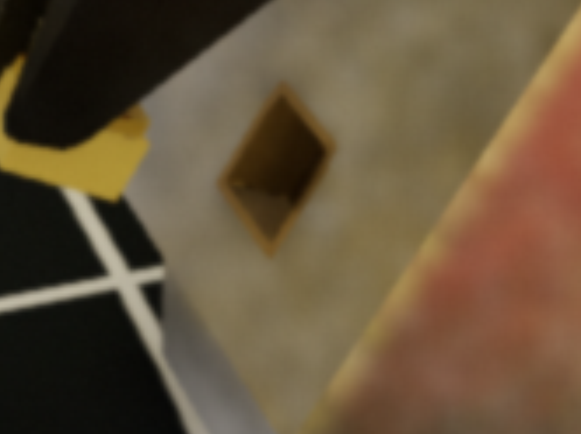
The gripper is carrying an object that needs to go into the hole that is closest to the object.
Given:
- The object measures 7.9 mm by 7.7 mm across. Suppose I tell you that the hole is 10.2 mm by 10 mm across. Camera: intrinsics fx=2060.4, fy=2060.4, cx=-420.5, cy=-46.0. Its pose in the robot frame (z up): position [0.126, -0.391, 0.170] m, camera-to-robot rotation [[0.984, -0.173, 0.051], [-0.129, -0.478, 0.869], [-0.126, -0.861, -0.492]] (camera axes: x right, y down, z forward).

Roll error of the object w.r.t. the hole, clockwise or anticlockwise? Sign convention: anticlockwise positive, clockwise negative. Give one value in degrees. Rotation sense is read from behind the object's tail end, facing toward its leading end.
0
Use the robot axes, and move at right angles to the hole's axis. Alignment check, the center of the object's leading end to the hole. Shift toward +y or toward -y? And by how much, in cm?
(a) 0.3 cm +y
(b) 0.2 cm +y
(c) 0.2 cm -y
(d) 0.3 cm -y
b
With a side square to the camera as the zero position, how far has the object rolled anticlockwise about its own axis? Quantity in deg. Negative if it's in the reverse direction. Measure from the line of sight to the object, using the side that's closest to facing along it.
-25
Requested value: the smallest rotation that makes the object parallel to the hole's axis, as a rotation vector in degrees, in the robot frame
[0, 0, 0]
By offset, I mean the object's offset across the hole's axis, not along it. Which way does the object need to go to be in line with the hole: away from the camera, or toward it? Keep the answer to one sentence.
It needs to go away from the camera.
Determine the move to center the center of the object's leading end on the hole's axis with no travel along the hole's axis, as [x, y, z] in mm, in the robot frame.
[0.5, 1.5, 0.8]
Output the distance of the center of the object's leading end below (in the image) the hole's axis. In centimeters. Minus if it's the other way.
0.2
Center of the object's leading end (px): (121, 141)
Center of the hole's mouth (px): (275, 167)
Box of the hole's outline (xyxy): [224, 91, 329, 245]
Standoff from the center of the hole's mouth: 1.6 cm
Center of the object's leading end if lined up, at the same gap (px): (120, 122)
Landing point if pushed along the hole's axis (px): (277, 185)
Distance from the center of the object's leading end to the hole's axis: 0.2 cm
